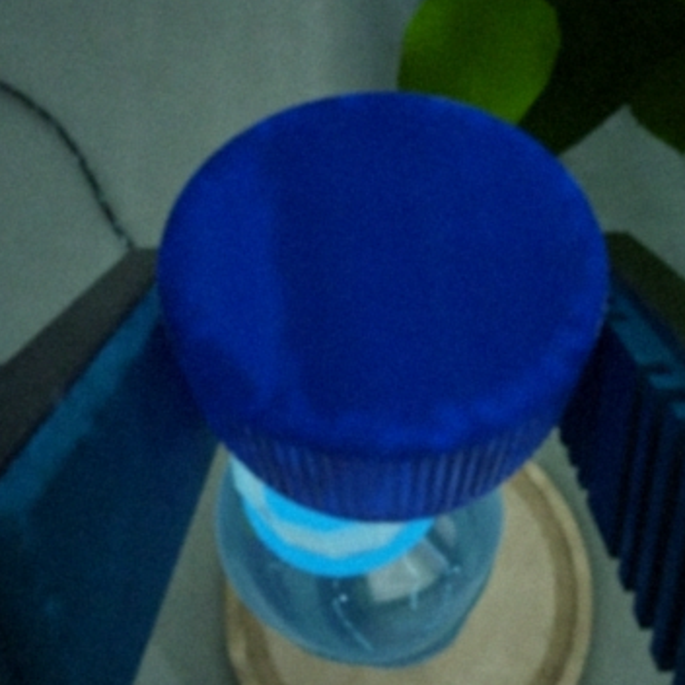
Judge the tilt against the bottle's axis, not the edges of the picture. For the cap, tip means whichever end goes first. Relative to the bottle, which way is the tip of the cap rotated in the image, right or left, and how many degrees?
Left, 5.2 degrees
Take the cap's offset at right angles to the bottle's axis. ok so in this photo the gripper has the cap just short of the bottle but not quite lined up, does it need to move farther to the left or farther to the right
farther to the left
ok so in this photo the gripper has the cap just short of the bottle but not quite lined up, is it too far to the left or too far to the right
too far to the right
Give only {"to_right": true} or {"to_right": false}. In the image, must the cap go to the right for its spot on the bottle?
{"to_right": false}
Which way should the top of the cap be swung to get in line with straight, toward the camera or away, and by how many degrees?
Toward the camera, 3.3°
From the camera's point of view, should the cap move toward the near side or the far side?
Toward the far side.
